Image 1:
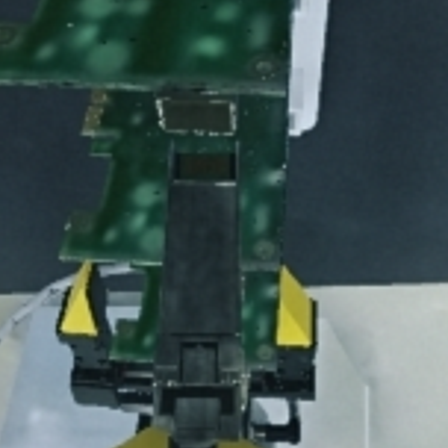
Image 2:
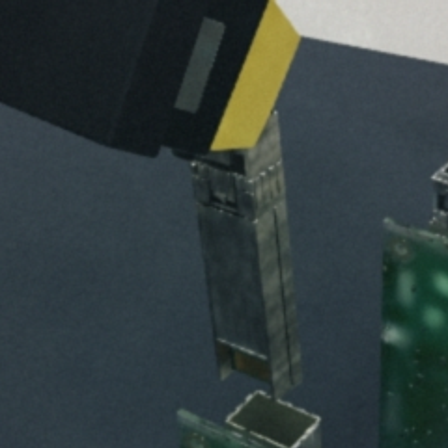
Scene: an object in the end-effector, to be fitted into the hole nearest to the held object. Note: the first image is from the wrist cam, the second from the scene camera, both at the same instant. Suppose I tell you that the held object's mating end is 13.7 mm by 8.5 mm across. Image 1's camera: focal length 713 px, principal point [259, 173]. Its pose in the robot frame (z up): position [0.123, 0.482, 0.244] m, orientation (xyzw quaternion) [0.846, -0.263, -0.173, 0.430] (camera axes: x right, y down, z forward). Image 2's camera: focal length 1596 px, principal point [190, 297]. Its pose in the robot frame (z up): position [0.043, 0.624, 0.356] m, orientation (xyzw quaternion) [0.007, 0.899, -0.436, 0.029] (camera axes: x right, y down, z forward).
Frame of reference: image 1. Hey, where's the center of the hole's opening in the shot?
[196, 116]
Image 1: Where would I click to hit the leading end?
[206, 149]
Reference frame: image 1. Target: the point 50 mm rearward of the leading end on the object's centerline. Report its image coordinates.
[198, 408]
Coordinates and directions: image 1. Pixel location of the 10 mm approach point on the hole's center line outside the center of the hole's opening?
[190, 156]
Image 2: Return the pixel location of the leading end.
[260, 382]
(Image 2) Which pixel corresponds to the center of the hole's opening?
[273, 420]
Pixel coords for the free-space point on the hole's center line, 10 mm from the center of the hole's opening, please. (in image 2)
[271, 380]
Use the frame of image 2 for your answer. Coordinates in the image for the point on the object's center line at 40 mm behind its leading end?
[239, 198]
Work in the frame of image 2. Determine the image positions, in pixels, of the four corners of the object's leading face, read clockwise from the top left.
[217, 382], [246, 359], [304, 382], [276, 406]
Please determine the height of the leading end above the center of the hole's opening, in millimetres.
8 mm
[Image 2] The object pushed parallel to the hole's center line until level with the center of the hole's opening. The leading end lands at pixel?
[262, 413]
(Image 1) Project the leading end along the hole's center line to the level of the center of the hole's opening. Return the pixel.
[210, 118]
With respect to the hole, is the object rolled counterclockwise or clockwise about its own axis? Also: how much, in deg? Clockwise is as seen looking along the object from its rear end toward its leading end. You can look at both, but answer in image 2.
clockwise, 3°
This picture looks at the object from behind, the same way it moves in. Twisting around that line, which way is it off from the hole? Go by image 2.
Clockwise.
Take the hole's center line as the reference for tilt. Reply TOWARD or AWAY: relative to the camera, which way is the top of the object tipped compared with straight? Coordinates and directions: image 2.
AWAY
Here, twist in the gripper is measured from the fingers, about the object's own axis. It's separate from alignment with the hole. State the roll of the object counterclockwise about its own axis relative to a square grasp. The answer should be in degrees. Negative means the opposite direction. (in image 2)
4
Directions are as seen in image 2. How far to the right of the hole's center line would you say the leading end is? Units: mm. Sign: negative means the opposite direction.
-2
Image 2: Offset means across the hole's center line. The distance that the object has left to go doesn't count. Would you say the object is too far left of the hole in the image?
Yes
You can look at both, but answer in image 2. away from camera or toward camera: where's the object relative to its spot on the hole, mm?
away from camera, 2 mm
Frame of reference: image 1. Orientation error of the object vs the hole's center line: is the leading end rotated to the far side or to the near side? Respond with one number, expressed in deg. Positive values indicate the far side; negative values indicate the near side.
0
